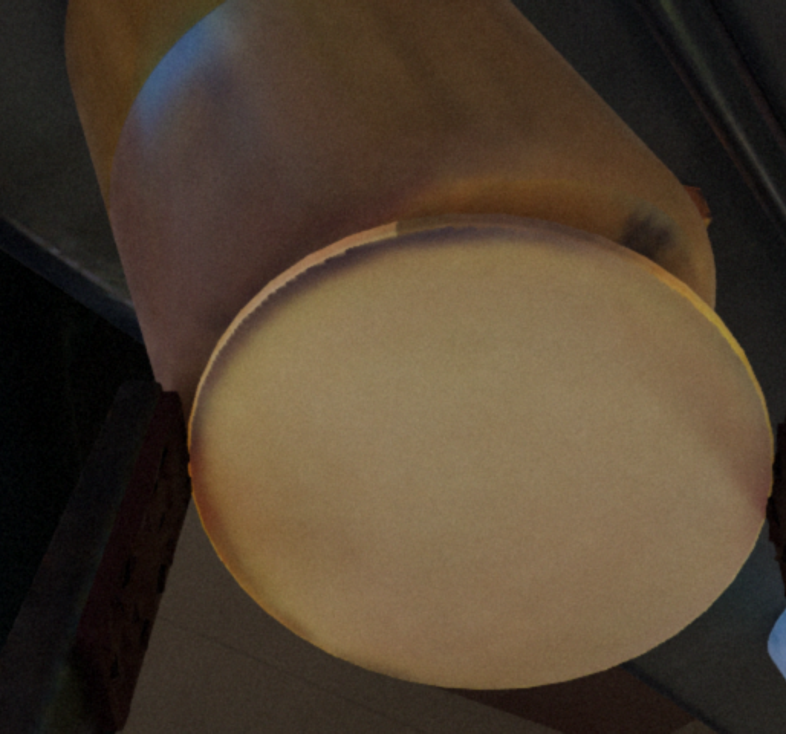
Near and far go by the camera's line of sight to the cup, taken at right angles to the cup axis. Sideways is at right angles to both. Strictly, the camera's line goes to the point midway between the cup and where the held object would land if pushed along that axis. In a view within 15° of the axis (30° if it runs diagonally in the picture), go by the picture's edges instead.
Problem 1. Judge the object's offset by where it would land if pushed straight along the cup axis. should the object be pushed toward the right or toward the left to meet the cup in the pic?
toward the right
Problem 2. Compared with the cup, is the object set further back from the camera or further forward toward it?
Further forward
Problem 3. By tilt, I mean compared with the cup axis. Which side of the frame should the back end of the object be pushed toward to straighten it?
Right
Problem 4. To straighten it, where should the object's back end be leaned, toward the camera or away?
It should be leaned away from the camera.
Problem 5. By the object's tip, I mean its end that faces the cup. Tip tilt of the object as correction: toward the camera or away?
As correction, the tip should be tilted 21° toward the camera.
